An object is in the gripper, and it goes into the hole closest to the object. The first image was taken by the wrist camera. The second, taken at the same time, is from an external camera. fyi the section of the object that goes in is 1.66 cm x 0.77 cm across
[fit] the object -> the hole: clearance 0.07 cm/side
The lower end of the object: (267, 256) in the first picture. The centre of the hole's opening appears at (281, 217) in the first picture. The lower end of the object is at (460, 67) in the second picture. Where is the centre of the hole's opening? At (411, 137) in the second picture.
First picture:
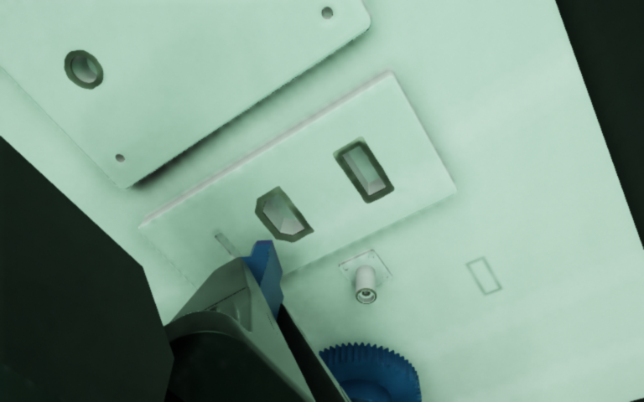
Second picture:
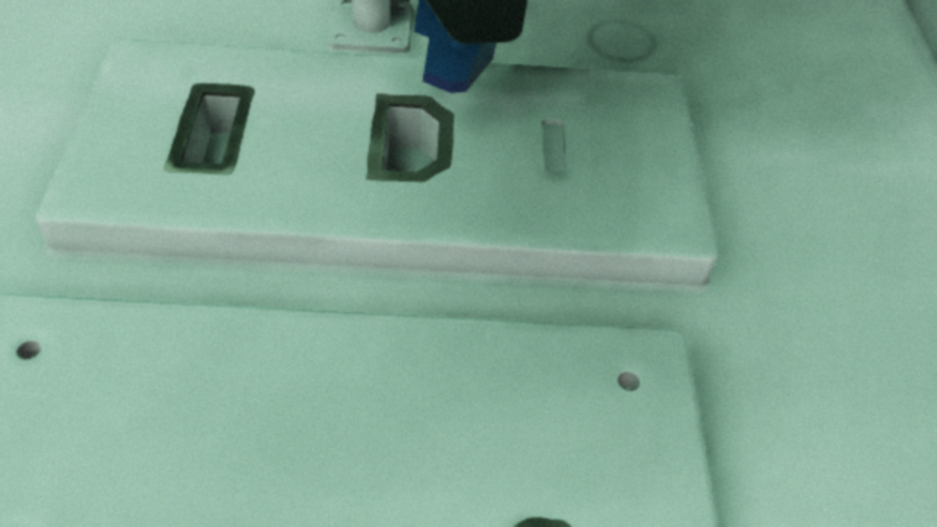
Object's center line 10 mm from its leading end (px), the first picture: (261, 276)
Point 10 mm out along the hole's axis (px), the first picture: (276, 232)
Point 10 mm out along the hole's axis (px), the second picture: (412, 96)
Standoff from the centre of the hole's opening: 12.2 mm
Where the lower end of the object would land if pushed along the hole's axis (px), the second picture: (457, 118)
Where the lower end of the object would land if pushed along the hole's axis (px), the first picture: (273, 237)

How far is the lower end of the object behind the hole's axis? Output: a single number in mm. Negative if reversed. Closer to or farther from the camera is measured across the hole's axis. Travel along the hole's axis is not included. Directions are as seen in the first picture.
10.4

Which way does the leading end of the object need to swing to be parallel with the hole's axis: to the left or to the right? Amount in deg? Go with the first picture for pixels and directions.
Left, 1 degree

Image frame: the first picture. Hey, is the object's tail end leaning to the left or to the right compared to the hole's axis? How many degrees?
Left, 1 degree

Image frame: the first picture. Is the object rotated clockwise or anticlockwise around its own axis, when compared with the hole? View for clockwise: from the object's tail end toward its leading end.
Clockwise

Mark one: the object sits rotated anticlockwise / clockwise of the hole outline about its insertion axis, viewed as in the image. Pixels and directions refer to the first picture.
clockwise

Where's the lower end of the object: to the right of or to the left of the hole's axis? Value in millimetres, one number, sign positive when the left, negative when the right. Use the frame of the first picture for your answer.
0.6

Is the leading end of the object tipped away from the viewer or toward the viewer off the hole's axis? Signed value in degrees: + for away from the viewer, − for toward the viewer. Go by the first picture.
-7

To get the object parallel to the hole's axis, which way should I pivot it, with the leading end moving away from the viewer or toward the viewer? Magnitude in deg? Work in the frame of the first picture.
Away, 7 degrees
